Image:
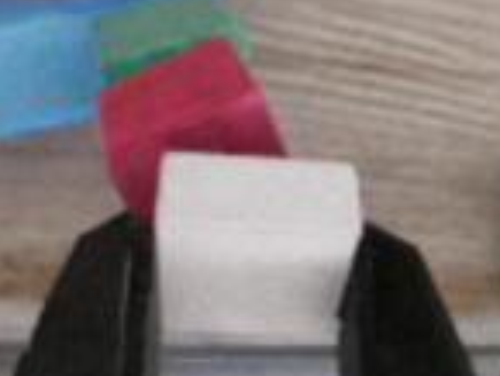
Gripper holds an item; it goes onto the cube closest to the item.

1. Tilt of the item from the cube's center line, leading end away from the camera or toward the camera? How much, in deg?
Toward, 12°
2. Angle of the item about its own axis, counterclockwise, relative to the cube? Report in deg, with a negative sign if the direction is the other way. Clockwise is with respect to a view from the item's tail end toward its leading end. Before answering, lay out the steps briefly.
Across its leading end, its midline runs from (162, 209) to (341, 219)
Matched to the cube, that would run from (169, 231) to (339, 195)
So it's rolled about 23° clockwise
Final answer: -23
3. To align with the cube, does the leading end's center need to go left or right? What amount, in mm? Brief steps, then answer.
Leading end at (252, 213), cube at (214, 194)
Gap along the axis ≈ 8.2 mm
Pushed straight on, it lands at (240, 189)
Its miss has a component of 26.6 px right
Scale that way ≈ 5.67 px/mm
Offset = 26.6 / 5.67 = 4.7 mm
Final answer: Left, 4.7 mm
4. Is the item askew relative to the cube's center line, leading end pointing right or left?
Right
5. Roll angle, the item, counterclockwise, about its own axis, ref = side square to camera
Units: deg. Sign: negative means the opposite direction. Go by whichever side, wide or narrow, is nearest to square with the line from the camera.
-4
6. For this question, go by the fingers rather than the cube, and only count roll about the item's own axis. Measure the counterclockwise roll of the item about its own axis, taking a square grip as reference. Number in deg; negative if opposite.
-1
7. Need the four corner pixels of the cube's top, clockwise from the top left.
(100, 164), (261, 88), (316, 223), (172, 290)
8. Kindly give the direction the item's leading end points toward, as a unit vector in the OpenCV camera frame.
[0.00, -0.80, 0.60]
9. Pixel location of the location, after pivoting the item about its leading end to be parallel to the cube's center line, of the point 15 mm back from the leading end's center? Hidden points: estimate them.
(276, 264)
